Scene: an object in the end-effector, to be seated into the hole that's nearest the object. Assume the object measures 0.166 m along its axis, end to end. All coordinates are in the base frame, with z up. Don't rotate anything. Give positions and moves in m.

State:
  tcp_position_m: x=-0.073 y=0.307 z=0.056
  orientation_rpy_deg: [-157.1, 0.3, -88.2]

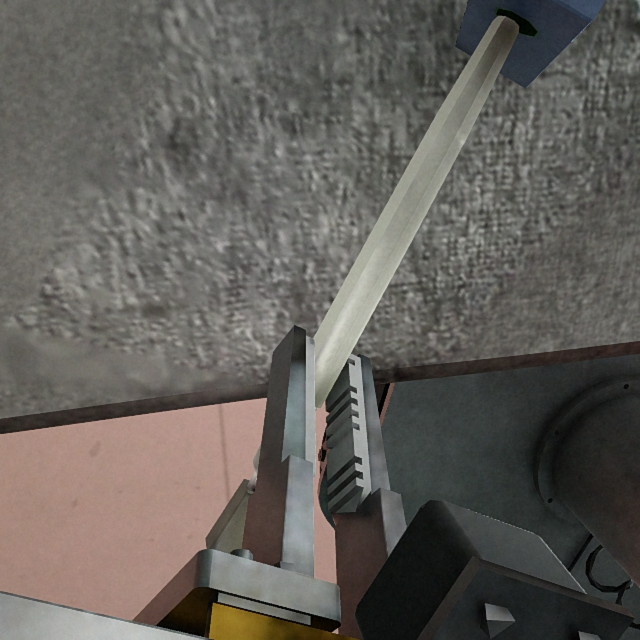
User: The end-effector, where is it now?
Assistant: x=-0.073 y=0.307 z=0.056
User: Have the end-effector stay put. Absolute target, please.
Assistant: x=-0.073 y=0.307 z=0.056
